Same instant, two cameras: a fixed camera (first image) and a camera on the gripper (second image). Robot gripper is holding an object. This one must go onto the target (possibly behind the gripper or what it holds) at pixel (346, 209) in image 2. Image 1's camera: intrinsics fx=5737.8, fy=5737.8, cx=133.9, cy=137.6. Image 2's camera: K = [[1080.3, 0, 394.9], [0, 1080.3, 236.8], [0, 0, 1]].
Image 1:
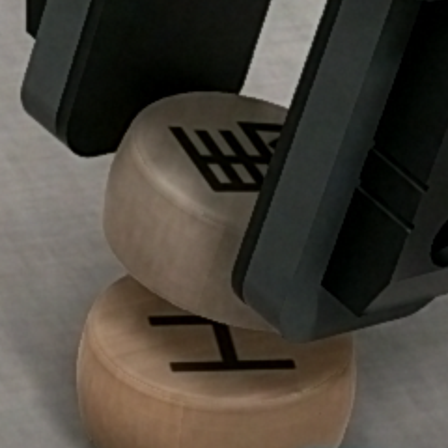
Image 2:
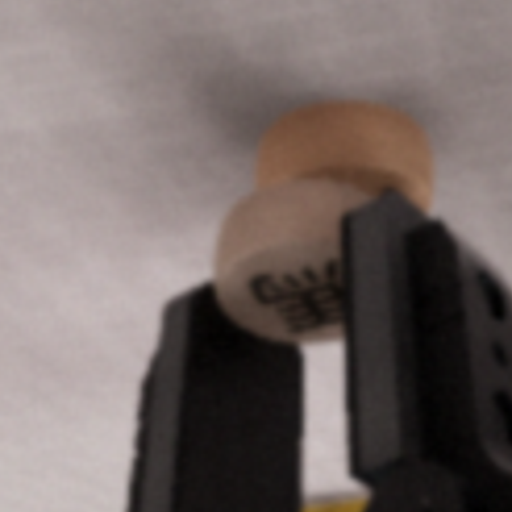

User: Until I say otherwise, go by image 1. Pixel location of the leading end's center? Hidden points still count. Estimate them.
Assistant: (227, 257)

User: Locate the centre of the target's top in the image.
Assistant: (220, 326)

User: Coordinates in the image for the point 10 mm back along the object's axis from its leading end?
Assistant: (259, 166)

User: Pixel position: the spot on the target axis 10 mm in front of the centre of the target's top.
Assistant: (229, 234)

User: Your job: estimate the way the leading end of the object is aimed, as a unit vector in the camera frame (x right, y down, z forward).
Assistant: [-0.27, 0.83, 0.49]

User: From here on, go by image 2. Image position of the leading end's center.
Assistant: (309, 234)

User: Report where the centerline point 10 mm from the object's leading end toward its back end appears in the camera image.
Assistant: (309, 294)

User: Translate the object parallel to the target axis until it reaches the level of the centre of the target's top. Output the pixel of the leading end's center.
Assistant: (309, 207)

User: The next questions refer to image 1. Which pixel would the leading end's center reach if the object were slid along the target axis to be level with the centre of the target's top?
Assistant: (223, 295)

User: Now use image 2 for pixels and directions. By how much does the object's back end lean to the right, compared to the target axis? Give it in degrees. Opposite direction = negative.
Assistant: 0

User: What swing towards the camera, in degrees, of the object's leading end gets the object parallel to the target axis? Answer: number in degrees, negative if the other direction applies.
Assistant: +12

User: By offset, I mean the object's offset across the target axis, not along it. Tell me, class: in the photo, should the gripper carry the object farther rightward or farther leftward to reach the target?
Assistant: It should carry it farther rightward.

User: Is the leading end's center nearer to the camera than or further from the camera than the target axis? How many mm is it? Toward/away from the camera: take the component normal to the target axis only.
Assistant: Nearer, 0.6 mm

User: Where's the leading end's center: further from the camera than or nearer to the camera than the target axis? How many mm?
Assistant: Nearer, 0.6 mm

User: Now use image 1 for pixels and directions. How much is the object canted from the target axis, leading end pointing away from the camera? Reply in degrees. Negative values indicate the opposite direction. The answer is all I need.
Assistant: -2

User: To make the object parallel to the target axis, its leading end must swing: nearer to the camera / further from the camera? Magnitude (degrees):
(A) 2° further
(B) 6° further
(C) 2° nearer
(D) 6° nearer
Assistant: A
